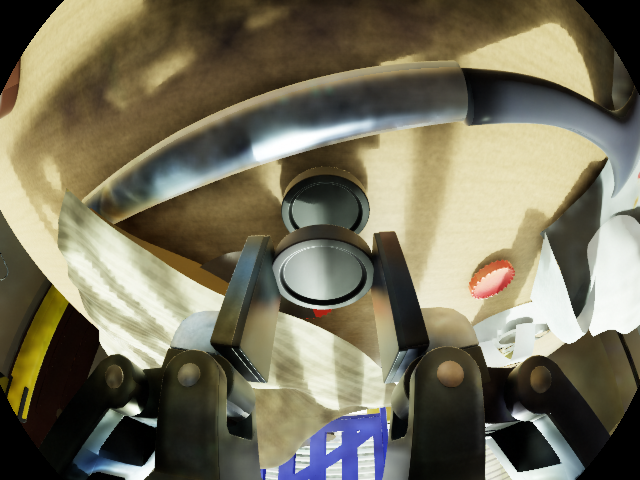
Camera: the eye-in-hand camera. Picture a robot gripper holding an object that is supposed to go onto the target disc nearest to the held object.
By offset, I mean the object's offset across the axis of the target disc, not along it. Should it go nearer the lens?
Yes
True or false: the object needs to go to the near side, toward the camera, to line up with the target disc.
True
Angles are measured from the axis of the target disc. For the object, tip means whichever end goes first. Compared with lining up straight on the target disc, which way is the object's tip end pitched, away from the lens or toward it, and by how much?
Away from the lens, 4°
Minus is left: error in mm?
-1.0 mm
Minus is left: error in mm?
-1.0 mm
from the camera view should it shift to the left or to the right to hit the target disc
to the right
